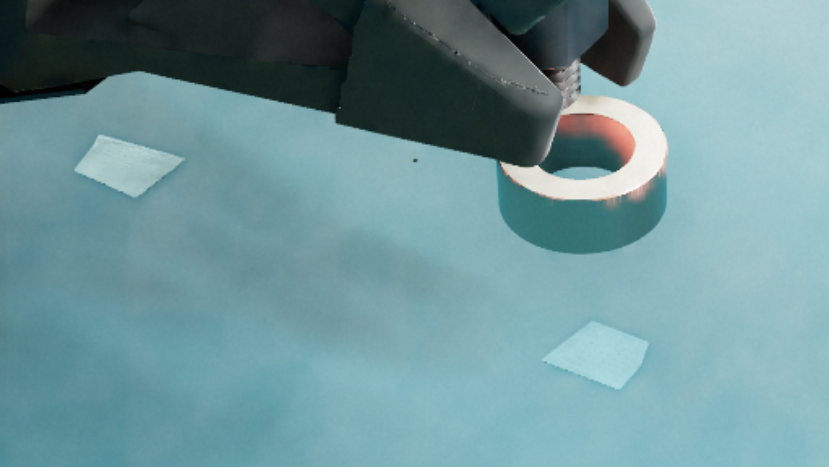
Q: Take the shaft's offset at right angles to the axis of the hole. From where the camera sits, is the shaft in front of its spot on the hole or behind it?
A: behind
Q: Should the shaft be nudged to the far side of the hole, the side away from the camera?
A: No
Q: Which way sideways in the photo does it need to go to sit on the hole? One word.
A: right
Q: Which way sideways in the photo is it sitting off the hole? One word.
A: left
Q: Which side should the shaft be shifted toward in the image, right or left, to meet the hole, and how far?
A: Right, 5.4 mm
